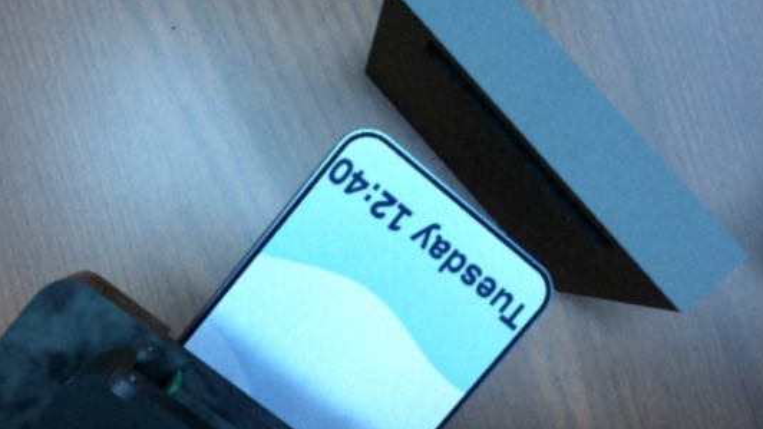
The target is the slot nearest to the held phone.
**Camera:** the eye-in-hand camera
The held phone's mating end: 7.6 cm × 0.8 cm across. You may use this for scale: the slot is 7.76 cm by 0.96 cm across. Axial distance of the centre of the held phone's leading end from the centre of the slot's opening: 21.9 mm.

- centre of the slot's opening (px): (516, 145)
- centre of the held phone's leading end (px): (464, 201)
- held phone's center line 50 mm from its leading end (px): (350, 335)
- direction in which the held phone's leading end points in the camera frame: [0.64, -0.77, -0.06]
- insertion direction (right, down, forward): [0.76, -0.65, 0.04]
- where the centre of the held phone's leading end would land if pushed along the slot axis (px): (521, 150)
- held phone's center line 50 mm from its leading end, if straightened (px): (329, 318)
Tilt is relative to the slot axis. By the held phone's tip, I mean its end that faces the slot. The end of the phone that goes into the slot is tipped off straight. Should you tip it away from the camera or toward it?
away
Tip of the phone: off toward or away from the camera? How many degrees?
Toward, 7°
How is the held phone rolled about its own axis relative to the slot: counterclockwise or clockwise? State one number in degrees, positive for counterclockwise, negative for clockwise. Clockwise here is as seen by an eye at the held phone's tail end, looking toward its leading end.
-9
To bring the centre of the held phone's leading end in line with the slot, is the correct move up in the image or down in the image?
up
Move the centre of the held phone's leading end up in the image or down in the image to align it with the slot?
up
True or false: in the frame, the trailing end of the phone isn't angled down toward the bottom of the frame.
False
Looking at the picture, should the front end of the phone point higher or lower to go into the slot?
lower
